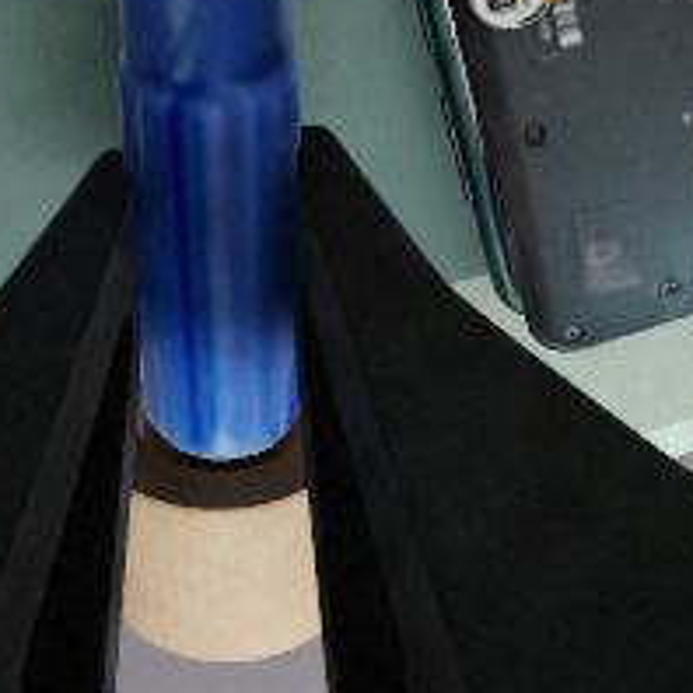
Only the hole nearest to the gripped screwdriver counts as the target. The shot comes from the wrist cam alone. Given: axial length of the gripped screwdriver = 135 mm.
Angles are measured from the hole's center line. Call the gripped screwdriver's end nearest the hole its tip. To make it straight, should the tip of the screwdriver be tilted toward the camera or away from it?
The tip should be tilted 5° toward the camera.

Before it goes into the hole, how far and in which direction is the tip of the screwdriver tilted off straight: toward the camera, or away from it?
5° away from the camera

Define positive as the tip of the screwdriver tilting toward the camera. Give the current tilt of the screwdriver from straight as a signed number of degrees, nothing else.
-5

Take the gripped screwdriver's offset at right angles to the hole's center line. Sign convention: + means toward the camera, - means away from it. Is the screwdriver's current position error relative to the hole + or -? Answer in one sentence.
The error is +.
